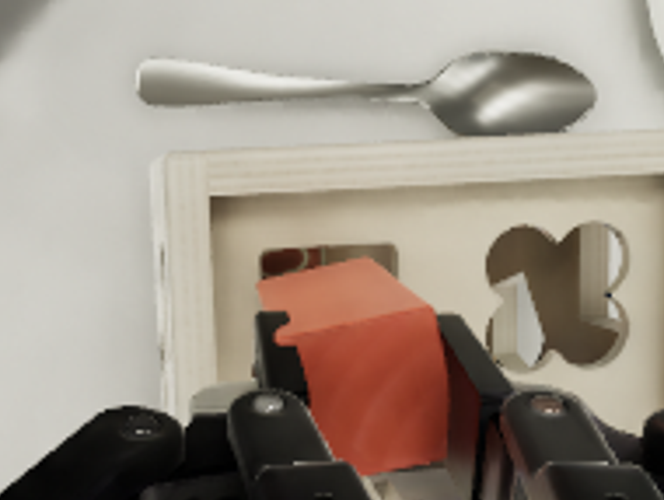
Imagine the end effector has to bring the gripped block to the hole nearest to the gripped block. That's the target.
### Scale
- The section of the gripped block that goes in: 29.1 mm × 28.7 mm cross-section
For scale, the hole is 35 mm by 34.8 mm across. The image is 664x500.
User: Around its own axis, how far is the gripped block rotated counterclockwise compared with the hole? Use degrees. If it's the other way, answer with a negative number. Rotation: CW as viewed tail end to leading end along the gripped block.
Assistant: +11

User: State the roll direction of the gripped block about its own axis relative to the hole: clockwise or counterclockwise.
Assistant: counterclockwise

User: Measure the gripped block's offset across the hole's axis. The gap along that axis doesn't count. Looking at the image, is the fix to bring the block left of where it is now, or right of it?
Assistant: The fix is to bring it right.

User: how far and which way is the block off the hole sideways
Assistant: 2.0 mm left

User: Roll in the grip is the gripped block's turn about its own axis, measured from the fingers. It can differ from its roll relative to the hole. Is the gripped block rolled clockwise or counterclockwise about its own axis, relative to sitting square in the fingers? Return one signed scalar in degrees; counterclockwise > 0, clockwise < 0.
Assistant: +13

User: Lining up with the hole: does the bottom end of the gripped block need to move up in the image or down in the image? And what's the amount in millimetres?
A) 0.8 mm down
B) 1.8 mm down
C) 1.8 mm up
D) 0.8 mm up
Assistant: C

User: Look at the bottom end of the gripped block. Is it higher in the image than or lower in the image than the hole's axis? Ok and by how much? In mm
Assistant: lower, 1.8 mm

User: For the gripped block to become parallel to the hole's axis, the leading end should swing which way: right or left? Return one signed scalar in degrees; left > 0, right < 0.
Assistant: +5

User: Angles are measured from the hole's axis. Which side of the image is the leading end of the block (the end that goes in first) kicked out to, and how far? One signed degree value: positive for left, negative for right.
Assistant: -5°

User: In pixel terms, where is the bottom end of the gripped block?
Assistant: (324, 324)

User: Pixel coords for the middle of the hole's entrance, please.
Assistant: (330, 315)

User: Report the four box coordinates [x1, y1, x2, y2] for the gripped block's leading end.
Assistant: [255, 254, 392, 391]

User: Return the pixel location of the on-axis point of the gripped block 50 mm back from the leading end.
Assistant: (359, 382)

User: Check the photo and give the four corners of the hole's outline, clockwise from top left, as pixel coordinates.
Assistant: (259, 249), (396, 242), (399, 378), (264, 388)

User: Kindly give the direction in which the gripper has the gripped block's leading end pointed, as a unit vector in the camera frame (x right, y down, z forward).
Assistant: [-0.01, -0.16, 0.99]

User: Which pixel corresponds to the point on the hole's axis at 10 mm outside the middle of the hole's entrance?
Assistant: (340, 322)

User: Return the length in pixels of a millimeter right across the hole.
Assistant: 3.9

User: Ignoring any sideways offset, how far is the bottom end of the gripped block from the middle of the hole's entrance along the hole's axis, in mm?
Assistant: Can't tell exactly at this size: probably 0 to 18 mm. A closer look would settle it.

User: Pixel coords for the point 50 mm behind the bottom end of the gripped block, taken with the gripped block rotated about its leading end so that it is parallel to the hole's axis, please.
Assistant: (384, 369)

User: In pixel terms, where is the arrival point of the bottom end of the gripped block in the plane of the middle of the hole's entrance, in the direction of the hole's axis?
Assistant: (322, 322)
